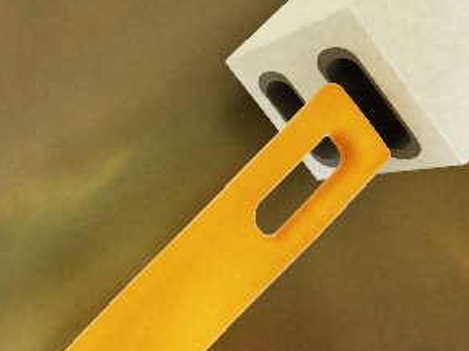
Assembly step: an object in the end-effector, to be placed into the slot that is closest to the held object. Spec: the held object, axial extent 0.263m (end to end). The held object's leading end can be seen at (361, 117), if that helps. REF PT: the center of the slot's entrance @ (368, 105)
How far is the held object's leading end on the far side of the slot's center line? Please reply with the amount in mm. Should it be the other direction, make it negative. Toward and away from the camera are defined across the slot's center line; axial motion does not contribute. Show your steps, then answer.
Leading end at (361, 117), slot at (368, 105)
Gap along the axis ≈ 5.3 mm
Pushed straight in, it lands at (377, 101)
Its miss has a component of 9.3 px towards the camera
Scale that way ≈ 2.86 px/mm
Offset = 9.3 / 2.86 = 3.3 mm
Final answer: -3.3
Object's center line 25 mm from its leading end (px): (283, 200)
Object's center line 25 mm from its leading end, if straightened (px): (281, 199)
